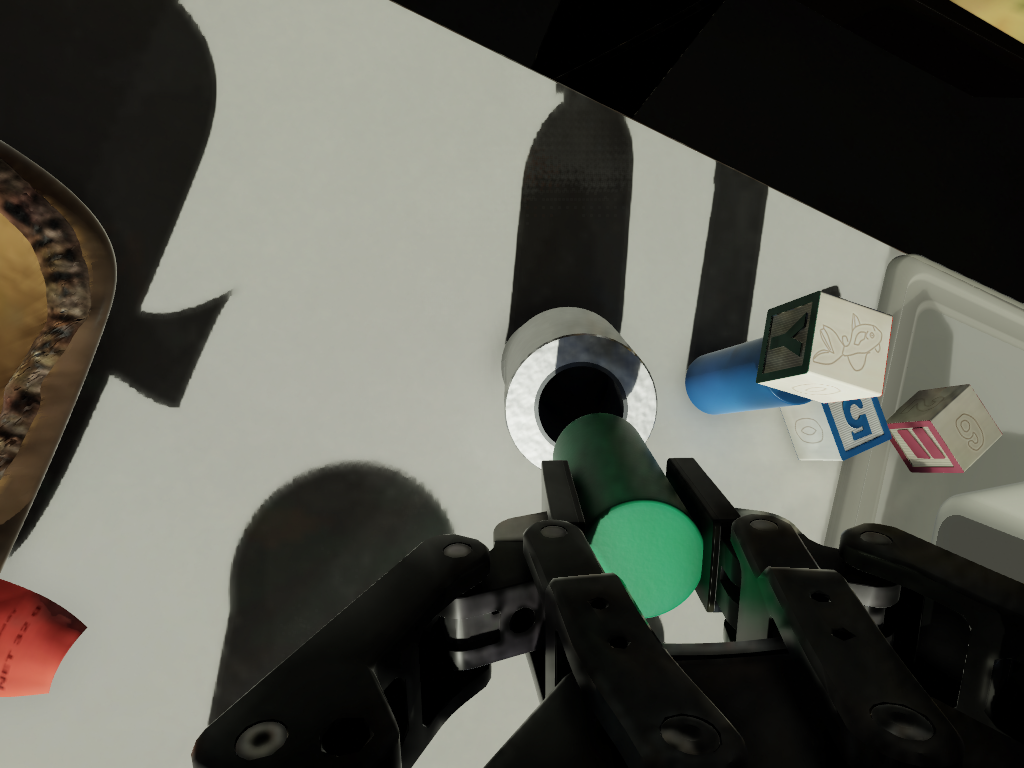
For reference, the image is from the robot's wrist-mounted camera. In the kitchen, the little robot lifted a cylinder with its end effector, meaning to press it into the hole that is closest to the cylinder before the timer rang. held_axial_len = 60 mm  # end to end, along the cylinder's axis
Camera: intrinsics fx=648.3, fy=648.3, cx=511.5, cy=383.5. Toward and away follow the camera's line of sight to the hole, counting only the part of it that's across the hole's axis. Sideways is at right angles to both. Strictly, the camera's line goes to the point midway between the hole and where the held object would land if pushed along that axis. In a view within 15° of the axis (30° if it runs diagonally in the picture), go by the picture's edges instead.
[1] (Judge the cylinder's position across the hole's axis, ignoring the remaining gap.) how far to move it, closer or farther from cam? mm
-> closer, 7.4 mm

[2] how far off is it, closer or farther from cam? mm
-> farther, 7.4 mm
